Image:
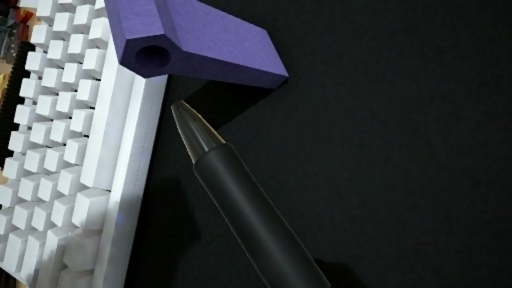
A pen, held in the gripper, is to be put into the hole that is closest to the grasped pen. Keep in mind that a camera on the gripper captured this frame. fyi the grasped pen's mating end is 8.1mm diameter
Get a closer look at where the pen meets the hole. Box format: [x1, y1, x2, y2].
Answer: [40, 0, 300, 260]
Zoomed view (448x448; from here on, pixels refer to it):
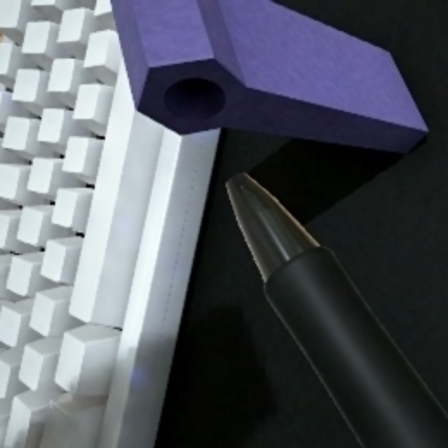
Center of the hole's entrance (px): (195,100)
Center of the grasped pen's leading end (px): (237,181)
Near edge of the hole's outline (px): (188,78)
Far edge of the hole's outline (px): (202,120)
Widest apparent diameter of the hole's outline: 63 px
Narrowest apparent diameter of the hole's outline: 43 px
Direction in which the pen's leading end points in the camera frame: [-0.59, -0.78, 0.23]
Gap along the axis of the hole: 20 mm
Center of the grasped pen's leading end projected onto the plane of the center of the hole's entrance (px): (206,82)
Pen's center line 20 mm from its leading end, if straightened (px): (274,301)

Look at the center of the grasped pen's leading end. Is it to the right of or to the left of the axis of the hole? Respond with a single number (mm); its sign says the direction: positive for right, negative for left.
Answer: +3

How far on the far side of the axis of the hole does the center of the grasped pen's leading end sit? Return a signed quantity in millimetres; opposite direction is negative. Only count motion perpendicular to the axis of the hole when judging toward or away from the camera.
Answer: -4

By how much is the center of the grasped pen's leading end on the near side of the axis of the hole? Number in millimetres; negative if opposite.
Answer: +4
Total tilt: 15°
